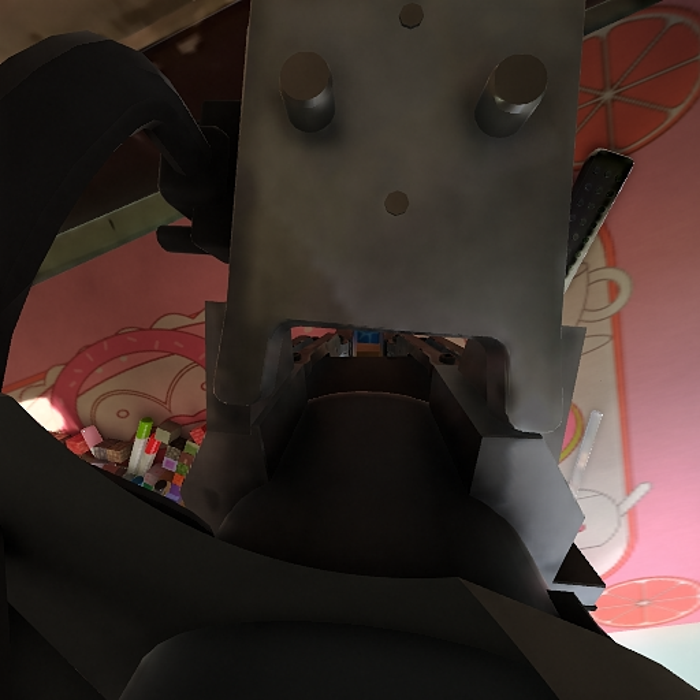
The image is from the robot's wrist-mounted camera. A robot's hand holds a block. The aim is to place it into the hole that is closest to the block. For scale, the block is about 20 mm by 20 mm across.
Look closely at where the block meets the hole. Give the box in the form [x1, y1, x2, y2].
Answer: [300, 260, 440, 400]
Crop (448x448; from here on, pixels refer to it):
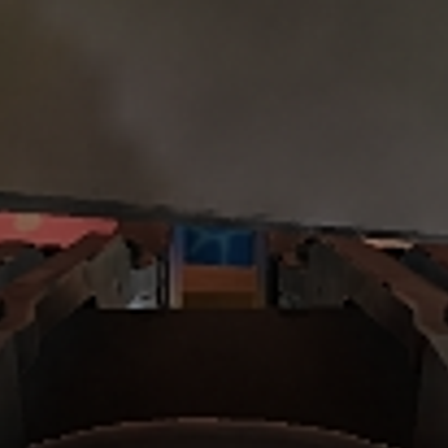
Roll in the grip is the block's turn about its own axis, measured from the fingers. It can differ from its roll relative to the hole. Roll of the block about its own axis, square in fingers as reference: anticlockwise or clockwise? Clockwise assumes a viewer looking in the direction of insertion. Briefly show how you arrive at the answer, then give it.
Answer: Across its leading end, its midline runs from [189, 256] to [261, 261]
Square in the fingers, that would run from [187, 259] to [262, 259]
So it's rolled about 17° clockwise
So: Clockwise
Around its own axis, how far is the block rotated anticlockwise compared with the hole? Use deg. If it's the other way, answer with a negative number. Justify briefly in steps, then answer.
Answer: Across its leading end, its midline runs from [189, 256] to [261, 261]
Matched to the hole, that would run from [187, 259] to [262, 259]
So it's rolled about 18° clockwise
So: -18
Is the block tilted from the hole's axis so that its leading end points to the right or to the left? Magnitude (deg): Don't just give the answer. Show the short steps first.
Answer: Leading end at [224, 259]
10 mm back along its center line: [225, 221]
If it were straight, that would be at [225, 221]
The difference has a component of 0.2 px to the right
At about 3.81 px/mm, that's 0.2 / 3.81 = 0.1 mm
Its rear end leans asin(0.1 / 10) = 1° that way, so its leading end points to the left
So: Left, 1°
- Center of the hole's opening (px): [217, 301]
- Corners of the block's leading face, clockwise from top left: [176, 264], [201, 250], [270, 254], [251, 269]
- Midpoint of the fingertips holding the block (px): [219, 222]
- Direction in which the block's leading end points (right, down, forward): [0.01, 0.97, 0.24]
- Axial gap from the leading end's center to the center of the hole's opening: 13.6 mm
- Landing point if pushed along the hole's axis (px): [224, 308]
